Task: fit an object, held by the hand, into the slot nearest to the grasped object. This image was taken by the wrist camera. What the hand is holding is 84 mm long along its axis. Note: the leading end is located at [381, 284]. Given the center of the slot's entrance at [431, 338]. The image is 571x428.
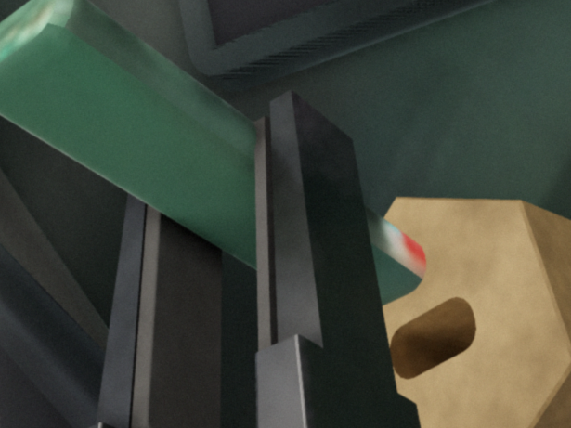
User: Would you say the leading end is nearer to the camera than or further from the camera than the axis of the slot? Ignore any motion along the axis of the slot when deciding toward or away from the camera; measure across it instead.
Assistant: nearer
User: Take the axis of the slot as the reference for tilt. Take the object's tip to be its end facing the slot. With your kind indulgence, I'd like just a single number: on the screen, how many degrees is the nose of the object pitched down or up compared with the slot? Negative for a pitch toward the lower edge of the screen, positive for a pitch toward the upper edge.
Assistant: -12°
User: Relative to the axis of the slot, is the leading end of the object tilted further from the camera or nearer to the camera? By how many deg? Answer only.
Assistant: further, 3 degrees
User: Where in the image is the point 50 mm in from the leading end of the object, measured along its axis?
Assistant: [188, 155]
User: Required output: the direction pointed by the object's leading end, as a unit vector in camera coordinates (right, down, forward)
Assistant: [0.62, 0.51, 0.60]
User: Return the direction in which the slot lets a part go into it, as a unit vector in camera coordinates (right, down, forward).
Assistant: [0.72, 0.32, 0.62]
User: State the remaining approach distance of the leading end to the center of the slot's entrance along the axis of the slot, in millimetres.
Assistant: 21.3 mm
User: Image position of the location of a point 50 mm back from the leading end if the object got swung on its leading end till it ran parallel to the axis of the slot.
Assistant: [153, 220]
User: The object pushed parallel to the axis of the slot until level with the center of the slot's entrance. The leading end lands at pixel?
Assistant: [456, 305]
